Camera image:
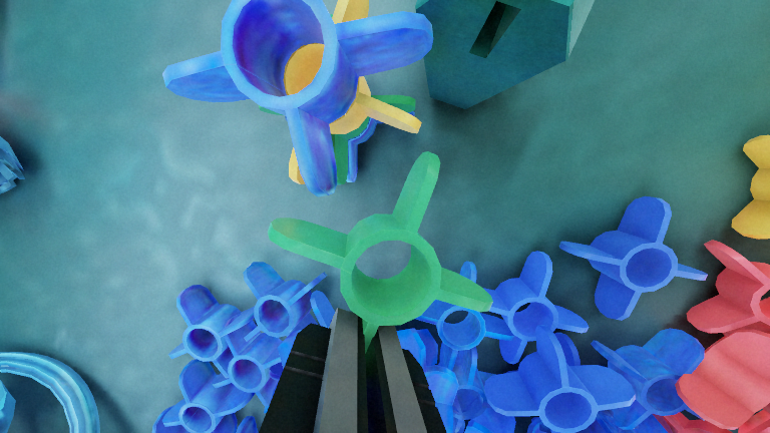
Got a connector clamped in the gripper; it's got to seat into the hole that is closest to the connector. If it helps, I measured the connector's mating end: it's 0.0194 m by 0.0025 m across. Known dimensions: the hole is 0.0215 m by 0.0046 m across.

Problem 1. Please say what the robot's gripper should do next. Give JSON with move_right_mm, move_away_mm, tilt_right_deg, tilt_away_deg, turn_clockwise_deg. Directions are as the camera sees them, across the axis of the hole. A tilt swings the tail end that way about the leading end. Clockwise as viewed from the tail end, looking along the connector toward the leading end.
{"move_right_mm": 3.2, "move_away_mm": 2.2, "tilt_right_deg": 1, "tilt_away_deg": 5, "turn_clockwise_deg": -11}

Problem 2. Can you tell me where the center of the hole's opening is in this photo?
(490, 35)

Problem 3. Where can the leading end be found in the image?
(429, 154)

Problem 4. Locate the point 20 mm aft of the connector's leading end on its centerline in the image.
(398, 232)

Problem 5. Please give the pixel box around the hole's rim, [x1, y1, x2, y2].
[468, 0, 521, 58]

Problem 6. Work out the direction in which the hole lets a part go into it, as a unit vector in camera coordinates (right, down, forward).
[0.33, -0.92, -0.21]

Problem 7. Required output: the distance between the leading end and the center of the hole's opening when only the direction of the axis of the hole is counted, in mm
27.9 mm

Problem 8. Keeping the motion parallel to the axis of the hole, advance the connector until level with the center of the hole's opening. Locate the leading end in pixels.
(477, 25)
